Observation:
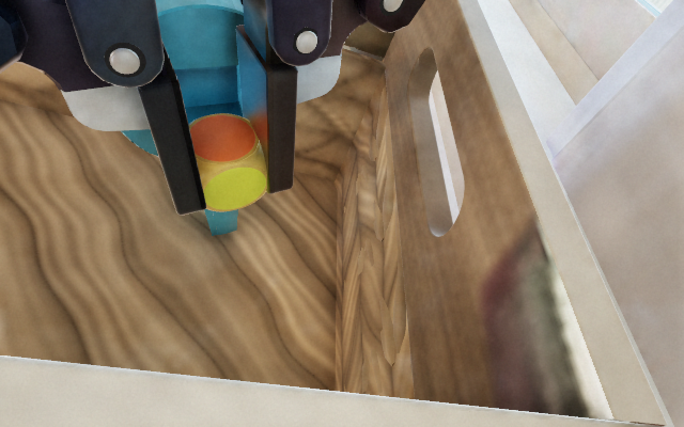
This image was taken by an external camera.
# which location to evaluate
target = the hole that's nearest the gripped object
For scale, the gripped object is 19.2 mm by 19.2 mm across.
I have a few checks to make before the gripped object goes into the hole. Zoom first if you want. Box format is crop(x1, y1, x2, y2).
crop(80, 90, 290, 300)
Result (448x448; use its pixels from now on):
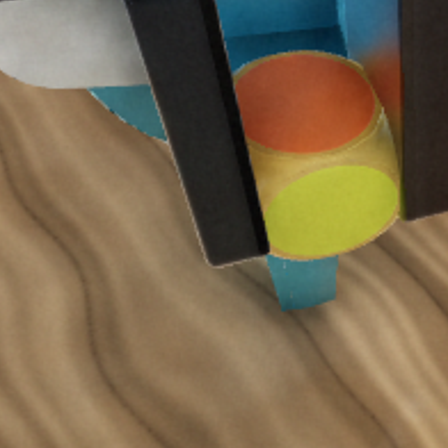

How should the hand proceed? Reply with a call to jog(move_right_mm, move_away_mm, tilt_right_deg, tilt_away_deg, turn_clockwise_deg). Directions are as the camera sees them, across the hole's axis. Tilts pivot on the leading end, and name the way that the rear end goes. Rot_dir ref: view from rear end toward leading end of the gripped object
jog(2.2, 1.1, -3, -2, 1)

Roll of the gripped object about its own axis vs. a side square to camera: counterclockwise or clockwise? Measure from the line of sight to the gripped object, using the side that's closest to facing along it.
clockwise

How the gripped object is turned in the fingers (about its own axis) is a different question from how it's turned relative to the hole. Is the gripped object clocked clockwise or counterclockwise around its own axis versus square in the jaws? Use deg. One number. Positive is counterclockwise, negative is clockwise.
0

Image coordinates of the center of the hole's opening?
[278, 20]

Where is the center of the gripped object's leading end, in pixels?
[288, 105]

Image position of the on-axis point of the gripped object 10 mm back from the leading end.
[310, 159]

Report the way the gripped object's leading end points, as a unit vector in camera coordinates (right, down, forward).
[-0.43, -0.77, 0.47]

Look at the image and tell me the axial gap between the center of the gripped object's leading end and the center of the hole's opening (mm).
18.9 mm

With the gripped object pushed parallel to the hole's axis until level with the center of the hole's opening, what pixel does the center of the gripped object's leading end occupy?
[260, 17]
